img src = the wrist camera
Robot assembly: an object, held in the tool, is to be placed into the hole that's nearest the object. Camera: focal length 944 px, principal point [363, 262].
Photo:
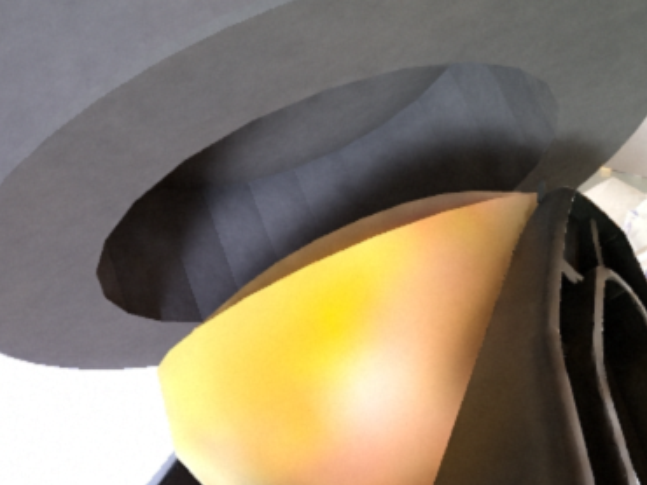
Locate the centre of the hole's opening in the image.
[337, 213]

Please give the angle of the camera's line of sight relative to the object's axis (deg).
75

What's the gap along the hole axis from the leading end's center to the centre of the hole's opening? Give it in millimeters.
5.8 mm

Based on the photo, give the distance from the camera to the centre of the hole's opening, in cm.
13.1 cm

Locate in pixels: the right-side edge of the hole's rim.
[559, 121]

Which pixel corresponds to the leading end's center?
[354, 274]

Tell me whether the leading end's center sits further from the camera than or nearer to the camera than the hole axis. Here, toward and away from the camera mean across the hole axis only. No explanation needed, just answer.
Further

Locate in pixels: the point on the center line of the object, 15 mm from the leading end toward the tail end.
[396, 367]

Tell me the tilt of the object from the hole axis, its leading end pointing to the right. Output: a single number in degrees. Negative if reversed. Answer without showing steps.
-2

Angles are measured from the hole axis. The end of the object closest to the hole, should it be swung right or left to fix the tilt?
It should be swung right.

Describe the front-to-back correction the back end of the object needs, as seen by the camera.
Leaning toward the camera

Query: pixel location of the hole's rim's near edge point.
[292, 101]

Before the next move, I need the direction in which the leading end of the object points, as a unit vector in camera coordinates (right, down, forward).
[-0.41, -0.87, 0.26]

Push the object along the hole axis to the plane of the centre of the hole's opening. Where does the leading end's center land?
[340, 240]

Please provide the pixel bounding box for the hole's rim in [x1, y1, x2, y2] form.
[95, 61, 559, 322]
